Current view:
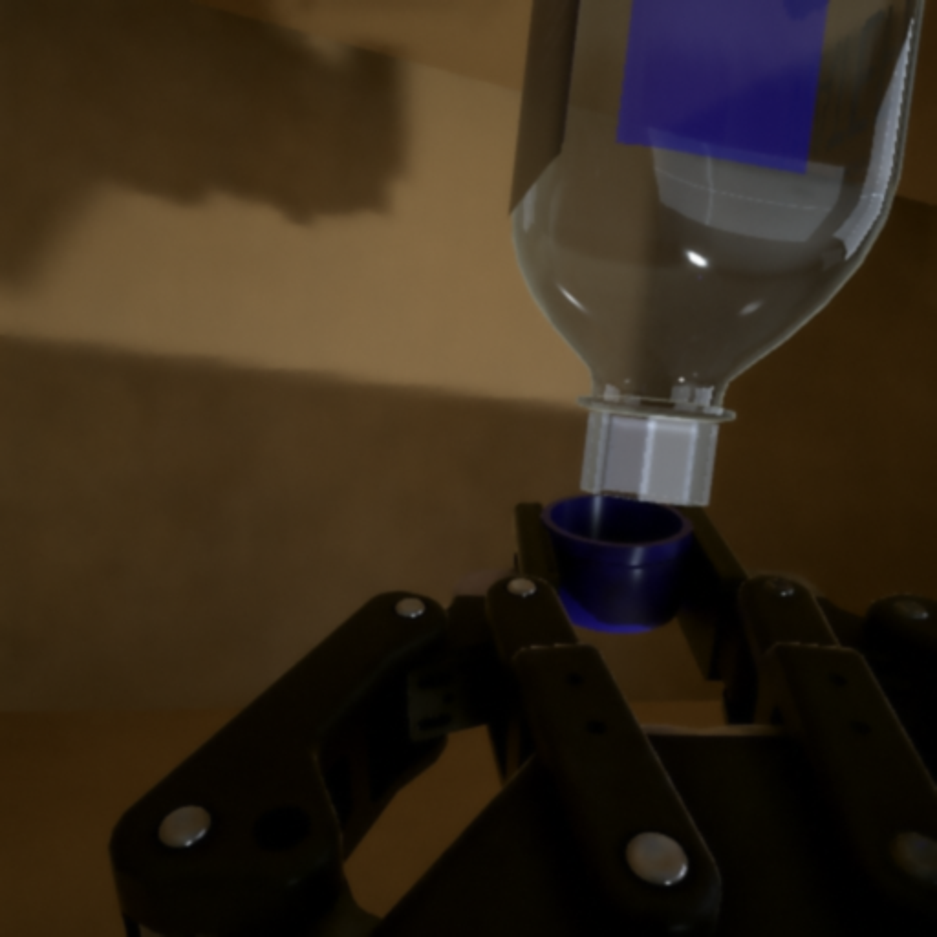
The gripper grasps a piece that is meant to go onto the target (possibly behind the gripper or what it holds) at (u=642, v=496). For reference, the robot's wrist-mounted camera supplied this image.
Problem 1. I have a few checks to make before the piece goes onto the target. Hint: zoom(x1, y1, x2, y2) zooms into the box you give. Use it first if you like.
zoom(490, 360, 830, 700)
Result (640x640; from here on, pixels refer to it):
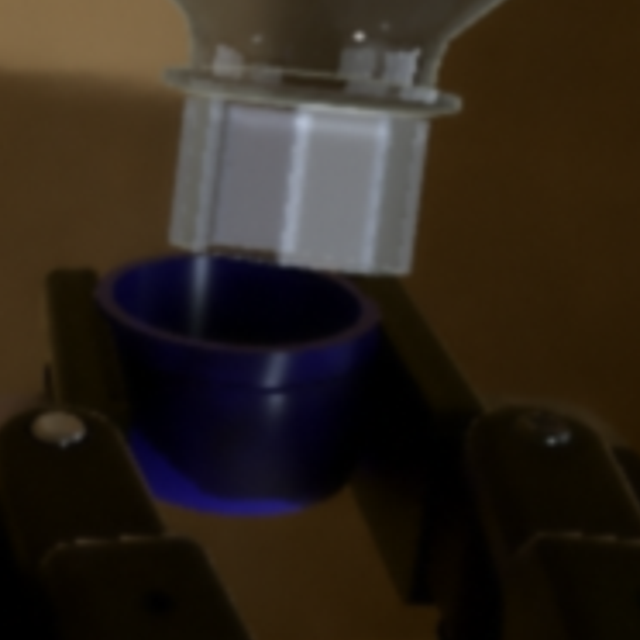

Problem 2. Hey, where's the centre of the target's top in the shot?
x=286, y=257

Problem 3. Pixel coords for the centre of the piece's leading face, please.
x=235, y=297

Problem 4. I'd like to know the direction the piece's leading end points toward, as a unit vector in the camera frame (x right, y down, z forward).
[0.01, -0.95, -0.30]

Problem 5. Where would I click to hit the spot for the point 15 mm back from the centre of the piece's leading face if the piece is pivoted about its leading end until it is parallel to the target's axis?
x=218, y=431

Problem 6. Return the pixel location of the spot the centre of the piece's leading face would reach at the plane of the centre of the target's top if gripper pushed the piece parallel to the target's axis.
x=240, y=251

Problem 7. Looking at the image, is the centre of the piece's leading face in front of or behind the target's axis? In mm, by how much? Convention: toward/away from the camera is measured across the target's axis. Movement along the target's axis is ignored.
Can't tell exactly from this view: somewhere between 3.0 mm in front and 22.0 mm behind. A closer look or another angle would help.

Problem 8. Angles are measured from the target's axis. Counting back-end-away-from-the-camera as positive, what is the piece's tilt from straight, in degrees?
15 degrees

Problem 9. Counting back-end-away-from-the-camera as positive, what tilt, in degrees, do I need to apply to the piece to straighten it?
-15 degrees

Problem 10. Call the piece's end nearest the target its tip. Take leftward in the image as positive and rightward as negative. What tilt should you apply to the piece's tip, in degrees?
-2°

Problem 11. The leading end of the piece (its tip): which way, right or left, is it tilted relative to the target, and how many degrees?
Left, 2°

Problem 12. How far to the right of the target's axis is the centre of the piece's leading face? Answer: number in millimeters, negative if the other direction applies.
-4.9

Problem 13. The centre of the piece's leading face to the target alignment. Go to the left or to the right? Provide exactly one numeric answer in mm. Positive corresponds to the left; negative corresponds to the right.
-4.9

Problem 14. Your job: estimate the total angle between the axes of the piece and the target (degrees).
16
